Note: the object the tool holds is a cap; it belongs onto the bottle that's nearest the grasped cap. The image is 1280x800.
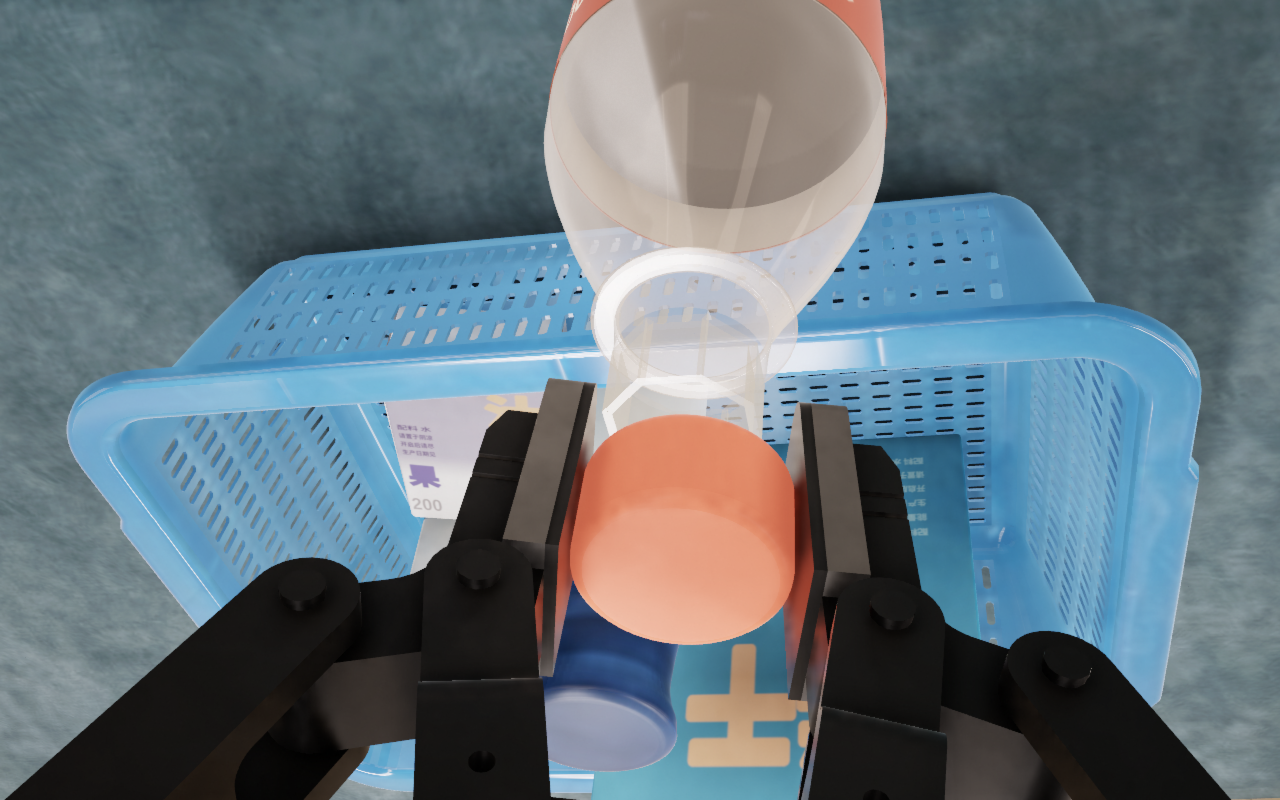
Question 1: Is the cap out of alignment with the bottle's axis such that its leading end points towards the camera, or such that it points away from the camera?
Away

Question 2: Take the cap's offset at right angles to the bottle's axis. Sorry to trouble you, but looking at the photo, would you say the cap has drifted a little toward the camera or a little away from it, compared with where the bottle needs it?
toward
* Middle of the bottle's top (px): (682, 429)
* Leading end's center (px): (688, 487)
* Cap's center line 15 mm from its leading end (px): (681, 568)
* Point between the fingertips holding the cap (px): (688, 470)
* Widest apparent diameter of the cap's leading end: 210 px
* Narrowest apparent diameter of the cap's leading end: 149 px
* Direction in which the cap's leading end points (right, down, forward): [0.09, -0.65, 0.76]
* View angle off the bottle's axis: 49°

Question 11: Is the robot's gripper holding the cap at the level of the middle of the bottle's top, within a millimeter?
No
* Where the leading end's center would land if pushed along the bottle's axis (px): (695, 416)
